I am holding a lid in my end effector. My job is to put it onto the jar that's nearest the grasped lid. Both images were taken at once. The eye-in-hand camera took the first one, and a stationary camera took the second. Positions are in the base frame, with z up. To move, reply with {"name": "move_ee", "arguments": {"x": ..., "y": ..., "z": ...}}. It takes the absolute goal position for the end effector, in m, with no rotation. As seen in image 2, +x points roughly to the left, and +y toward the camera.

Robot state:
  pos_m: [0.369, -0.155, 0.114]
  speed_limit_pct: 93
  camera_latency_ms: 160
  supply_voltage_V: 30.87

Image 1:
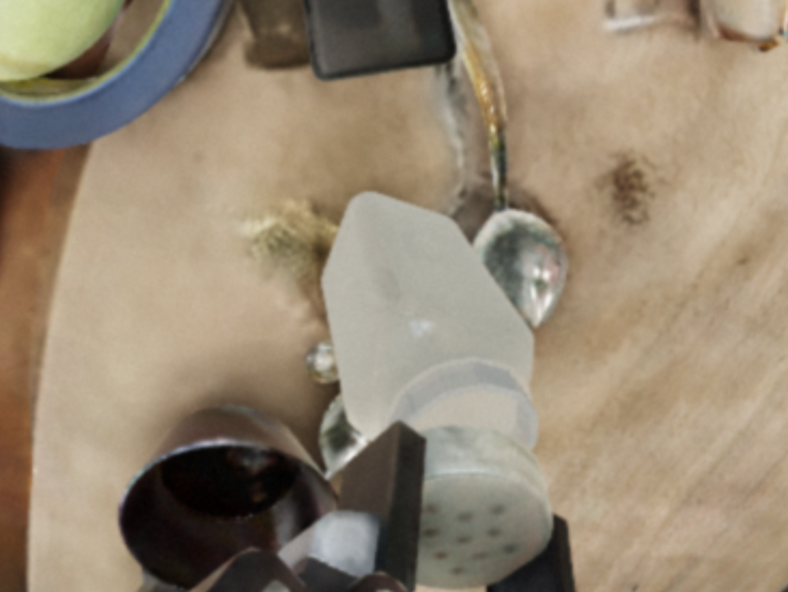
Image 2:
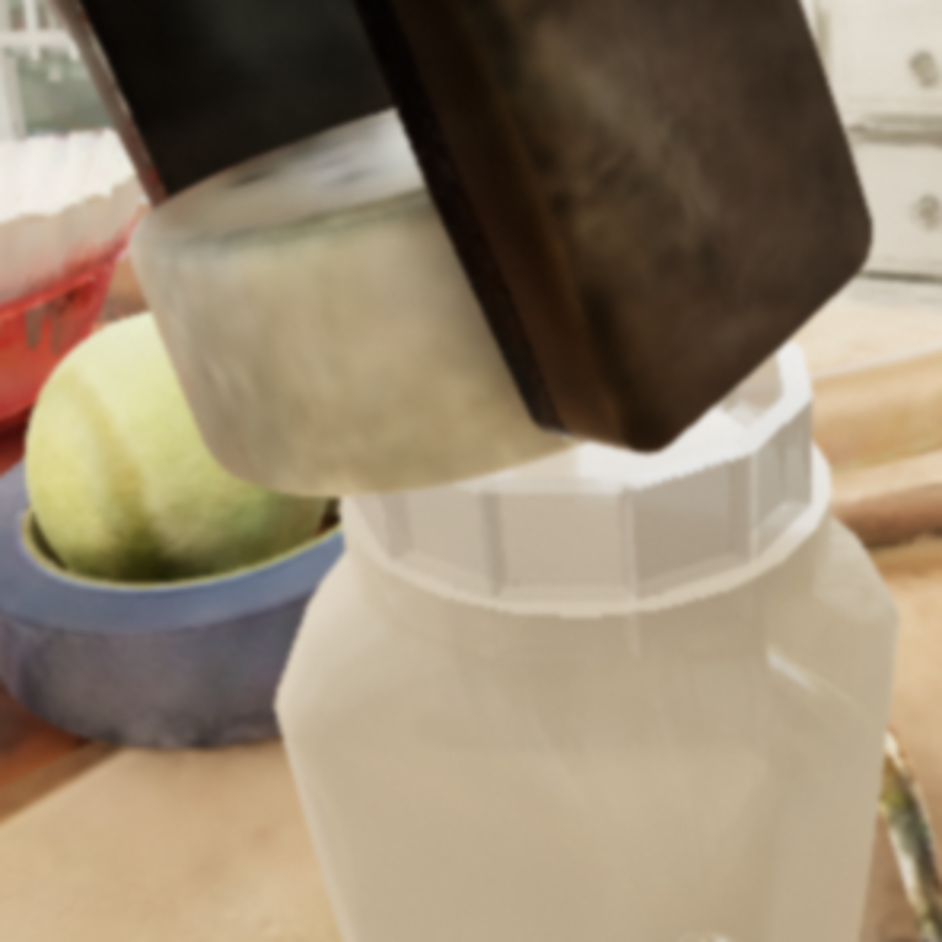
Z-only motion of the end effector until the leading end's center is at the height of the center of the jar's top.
{"name": "move_ee", "arguments": {"x": 0.369, "y": -0.155, "z": 0.109}}

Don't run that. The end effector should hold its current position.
{"name": "move_ee", "arguments": {"x": 0.369, "y": -0.155, "z": 0.114}}
